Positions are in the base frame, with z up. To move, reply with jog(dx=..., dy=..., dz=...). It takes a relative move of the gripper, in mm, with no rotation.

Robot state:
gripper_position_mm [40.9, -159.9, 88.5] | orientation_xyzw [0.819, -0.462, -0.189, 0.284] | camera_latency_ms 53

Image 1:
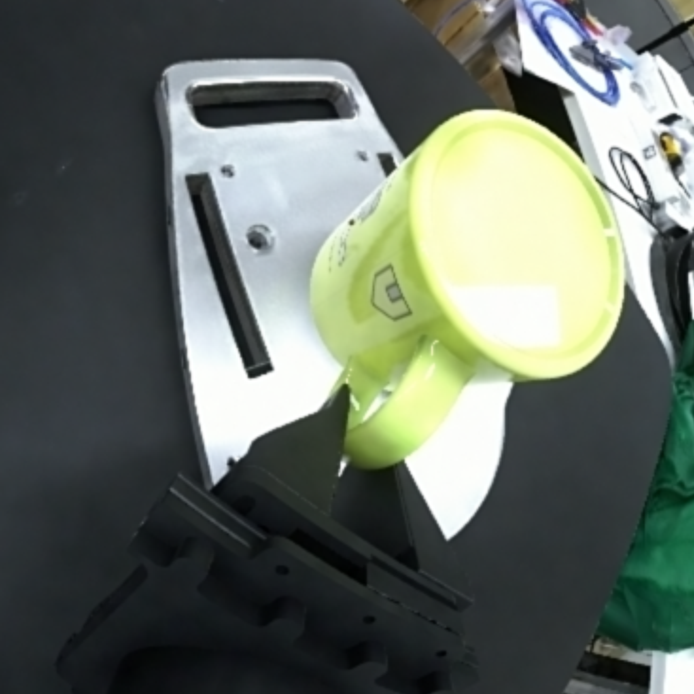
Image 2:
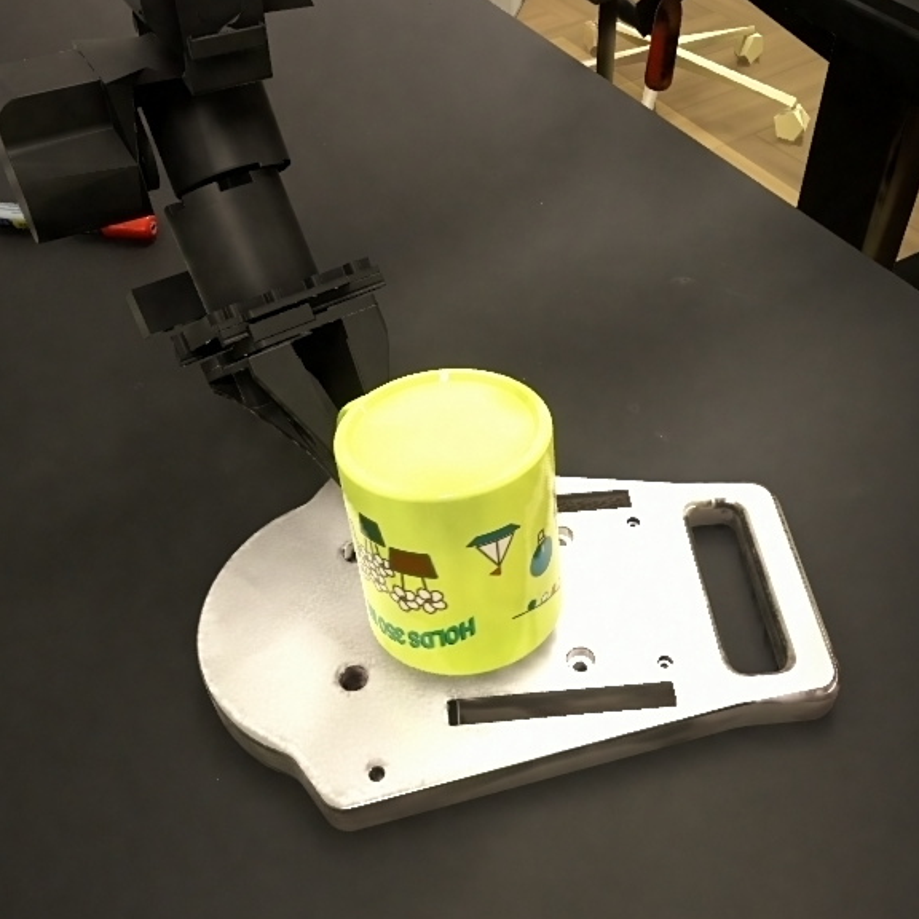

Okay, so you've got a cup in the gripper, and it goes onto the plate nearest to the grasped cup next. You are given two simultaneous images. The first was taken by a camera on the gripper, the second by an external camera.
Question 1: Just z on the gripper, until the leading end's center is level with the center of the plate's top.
jog(dx=0.0, dy=0.0, dz=-18.5)

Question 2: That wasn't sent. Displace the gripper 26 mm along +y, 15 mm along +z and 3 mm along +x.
jog(dx=3.0, dy=26.0, dz=15.0)

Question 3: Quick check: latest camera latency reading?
53 ms
